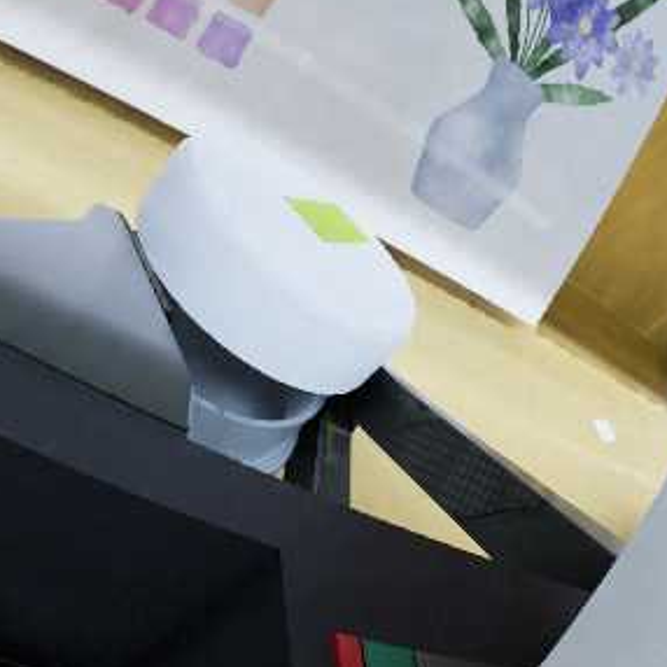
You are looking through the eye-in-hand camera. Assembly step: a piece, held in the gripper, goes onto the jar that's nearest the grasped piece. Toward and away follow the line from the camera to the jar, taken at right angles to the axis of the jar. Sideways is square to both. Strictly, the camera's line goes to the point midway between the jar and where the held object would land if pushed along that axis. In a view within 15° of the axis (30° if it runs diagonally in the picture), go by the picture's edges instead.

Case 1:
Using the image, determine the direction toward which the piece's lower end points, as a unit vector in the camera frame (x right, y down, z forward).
[-0.58, 0.70, 0.42]
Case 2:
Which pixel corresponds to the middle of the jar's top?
(230, 315)
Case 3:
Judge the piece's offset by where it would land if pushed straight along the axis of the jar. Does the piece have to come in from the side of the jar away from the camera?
Yes
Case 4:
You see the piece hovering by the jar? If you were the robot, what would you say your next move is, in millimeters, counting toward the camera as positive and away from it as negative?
+6.2 mm
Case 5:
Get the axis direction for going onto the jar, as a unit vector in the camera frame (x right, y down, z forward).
[-0.55, 0.64, 0.54]
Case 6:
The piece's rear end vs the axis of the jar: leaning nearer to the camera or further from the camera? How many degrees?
7.9° further
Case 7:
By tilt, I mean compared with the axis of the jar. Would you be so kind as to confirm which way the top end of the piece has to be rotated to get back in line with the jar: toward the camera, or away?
Toward
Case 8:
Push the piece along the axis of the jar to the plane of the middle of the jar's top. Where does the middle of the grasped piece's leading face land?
(244, 298)
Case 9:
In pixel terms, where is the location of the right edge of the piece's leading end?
(363, 377)
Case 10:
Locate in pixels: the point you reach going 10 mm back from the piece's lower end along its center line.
(293, 241)
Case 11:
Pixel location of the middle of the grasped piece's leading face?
(256, 284)
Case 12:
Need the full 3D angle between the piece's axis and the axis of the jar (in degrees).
7.9
